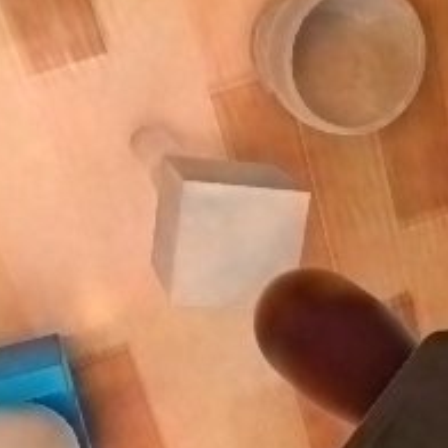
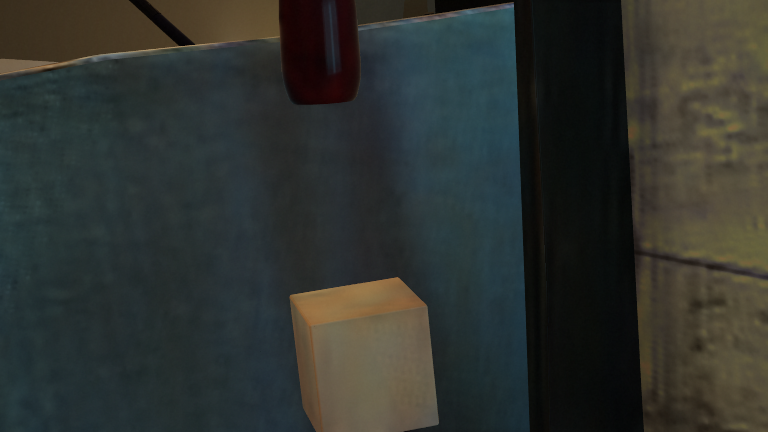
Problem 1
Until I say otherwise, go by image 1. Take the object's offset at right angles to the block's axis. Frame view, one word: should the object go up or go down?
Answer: down
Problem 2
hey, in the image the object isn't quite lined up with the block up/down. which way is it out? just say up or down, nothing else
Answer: up
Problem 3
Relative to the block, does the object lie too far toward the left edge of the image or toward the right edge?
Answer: It lies too far toward the left edge.
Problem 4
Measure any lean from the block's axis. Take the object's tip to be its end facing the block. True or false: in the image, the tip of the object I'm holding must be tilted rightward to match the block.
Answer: True
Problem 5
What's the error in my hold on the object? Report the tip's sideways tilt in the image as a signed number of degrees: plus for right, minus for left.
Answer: -4°
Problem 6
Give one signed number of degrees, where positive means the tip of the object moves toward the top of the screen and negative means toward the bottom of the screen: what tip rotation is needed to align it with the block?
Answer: 3
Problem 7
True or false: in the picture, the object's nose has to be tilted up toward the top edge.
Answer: True
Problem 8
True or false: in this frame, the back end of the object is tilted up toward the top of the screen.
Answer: True
